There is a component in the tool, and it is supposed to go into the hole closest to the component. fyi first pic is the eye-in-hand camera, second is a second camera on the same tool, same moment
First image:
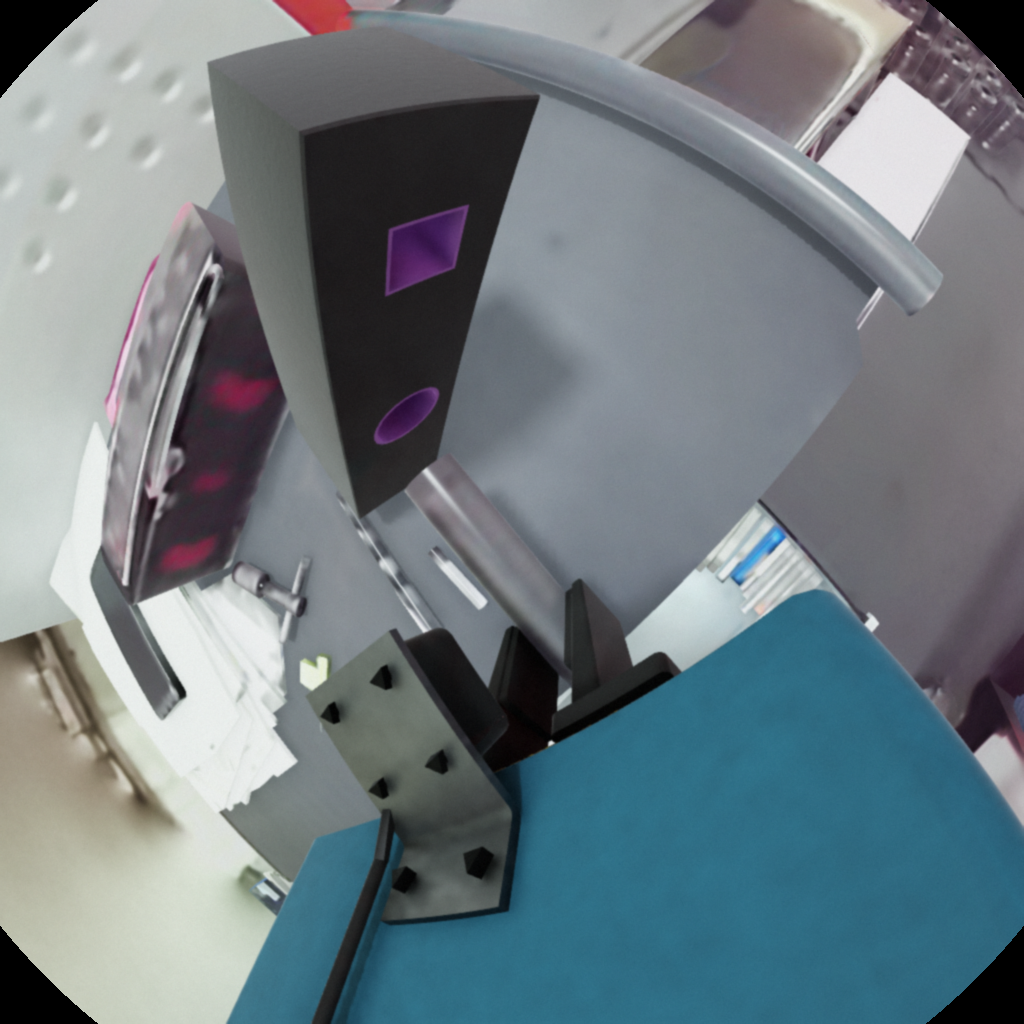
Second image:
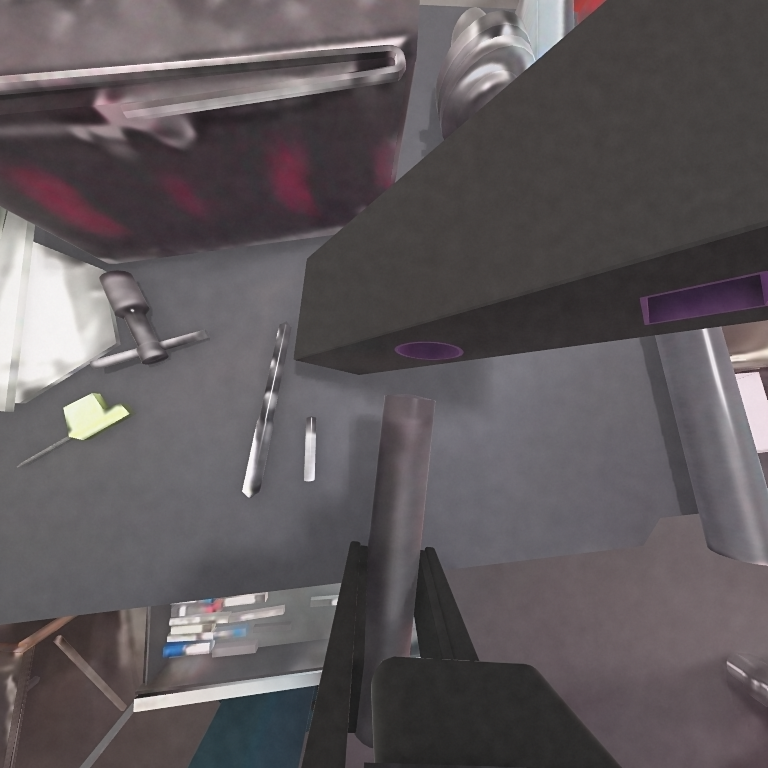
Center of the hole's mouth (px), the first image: [407, 416]
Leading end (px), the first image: [425, 469]
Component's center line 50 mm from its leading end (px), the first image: [518, 582]
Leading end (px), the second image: [410, 394]
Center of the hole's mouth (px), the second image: [428, 351]
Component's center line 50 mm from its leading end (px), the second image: [397, 518]
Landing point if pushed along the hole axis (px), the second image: [413, 350]
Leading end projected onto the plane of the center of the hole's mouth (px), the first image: [394, 429]
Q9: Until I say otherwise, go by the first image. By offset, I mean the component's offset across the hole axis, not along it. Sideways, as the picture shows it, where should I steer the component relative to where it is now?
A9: Further right
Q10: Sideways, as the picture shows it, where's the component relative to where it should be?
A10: Too far left
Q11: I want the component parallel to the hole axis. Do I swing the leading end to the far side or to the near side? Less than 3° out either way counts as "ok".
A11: Far side
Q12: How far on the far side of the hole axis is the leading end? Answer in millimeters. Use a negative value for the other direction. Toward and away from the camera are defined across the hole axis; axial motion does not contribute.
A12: 2
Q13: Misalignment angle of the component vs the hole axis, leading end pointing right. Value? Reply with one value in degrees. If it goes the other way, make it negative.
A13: -1
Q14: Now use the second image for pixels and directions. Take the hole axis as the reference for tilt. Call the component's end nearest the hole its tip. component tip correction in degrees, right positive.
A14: -3
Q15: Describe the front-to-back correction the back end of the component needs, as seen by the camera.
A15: Leaning toward the camera
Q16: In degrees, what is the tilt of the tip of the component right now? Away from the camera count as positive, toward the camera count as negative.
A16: -6°
